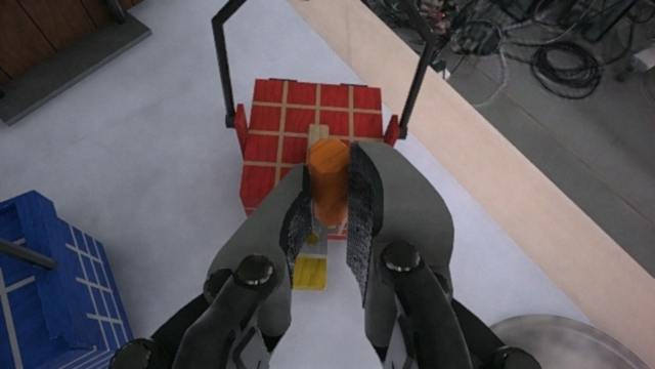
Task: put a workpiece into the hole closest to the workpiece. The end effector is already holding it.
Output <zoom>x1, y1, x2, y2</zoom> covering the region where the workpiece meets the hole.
<zoom>280, 150, 390, 260</zoom>
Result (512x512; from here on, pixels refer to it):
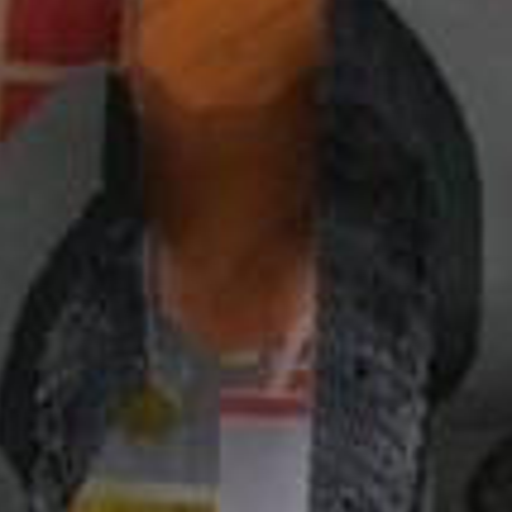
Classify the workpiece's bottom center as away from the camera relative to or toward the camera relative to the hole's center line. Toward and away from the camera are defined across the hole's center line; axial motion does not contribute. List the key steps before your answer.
Bottom at (239, 349), hole at (145, 400)
Gap along the axis ≈ 16.6 mm
Pushed straight in, it lands at (225, 400)
Its miss has a component of 17.2 px away from the camera
Scale that way ≈ 9.08 px/mm
Offset = 17.2 / 9.08 = 1.9 mm
So: away
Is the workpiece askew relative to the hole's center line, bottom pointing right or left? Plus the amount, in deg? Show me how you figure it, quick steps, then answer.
Bottom at (239, 349)
50 mm back along its center line: (229, 89)
If it were straight, that would be at (305, 117)
The difference has a component of 80.1 px left
At about 14.22 px/mm, that's 80.1 / 14.22 = 5.6 mm
Its top leans asin(5.6 / 50) = 6° that way, so its bottom points right
So: right, 6°
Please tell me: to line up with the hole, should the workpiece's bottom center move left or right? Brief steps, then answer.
Bottom at (239, 349), hole at (145, 400)
Gap along the axis ≈ 16.6 mm
Pushed straight in, it lands at (225, 400)
Its miss has a component of 77.7 px right
Scale that way ≈ 9.51 px/mm
Offset = 77.7 / 9.51 = 8.2 mm
So: left
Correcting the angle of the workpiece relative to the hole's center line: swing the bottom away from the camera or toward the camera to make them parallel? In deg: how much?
away, 1°
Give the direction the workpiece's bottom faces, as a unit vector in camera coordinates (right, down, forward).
[0.02, 0.47, 0.88]
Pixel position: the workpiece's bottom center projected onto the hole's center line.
(152, 349)
